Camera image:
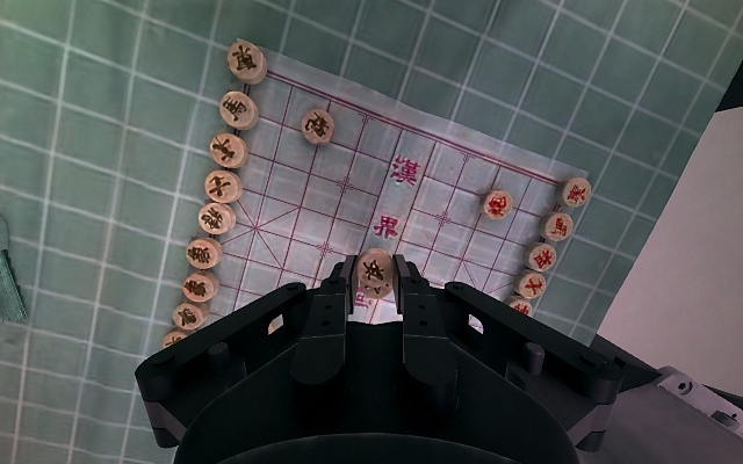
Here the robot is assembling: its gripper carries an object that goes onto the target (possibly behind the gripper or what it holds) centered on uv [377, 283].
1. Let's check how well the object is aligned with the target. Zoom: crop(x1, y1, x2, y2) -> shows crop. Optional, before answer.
crop(270, 200, 400, 330)
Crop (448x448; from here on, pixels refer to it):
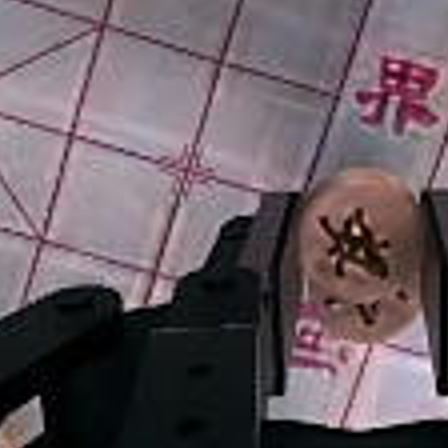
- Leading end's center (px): (360, 224)
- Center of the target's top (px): (368, 290)
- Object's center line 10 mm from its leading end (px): (360, 245)
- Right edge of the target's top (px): (426, 278)
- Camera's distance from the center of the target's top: 17.0 cm
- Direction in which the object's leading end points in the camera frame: [0.01, -0.24, 0.97]
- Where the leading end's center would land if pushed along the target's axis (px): (359, 218)
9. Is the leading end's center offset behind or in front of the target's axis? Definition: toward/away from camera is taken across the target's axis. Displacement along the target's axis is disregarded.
In front
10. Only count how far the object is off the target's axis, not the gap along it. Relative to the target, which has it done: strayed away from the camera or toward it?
toward
